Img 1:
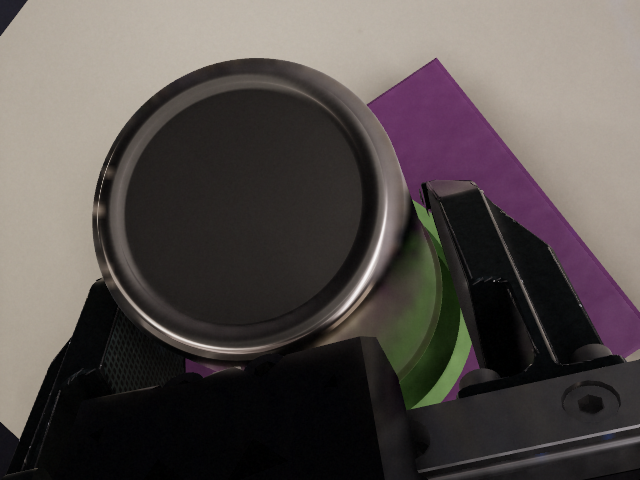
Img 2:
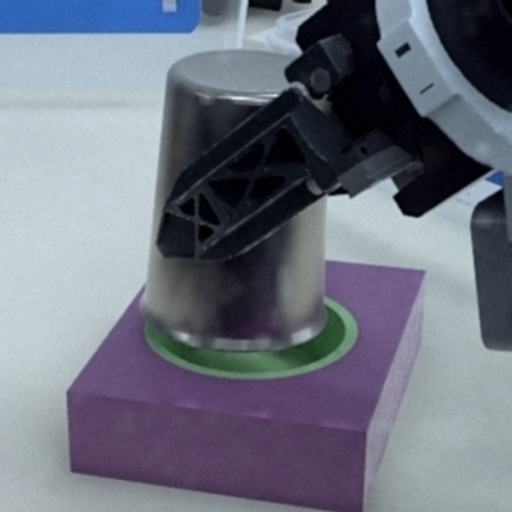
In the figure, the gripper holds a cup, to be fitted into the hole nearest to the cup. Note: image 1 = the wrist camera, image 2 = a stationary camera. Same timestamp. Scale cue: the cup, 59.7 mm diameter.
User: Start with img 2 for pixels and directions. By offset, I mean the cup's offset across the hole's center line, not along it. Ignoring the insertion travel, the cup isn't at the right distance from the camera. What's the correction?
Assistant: Bring it closer to the camera.
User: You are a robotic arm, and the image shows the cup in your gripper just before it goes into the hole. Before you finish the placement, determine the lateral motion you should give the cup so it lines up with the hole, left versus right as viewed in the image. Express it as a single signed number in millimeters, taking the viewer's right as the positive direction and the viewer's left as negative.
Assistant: +5.5 mm
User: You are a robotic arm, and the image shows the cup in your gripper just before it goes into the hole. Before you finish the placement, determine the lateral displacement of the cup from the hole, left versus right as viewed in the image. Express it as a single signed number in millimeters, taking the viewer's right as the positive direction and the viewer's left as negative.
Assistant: -5.5 mm
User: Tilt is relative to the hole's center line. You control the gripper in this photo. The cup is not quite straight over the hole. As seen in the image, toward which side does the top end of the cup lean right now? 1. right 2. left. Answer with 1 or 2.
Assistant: 1
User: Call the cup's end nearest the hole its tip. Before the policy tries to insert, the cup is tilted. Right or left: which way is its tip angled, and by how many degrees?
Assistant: Left, 3 degrees
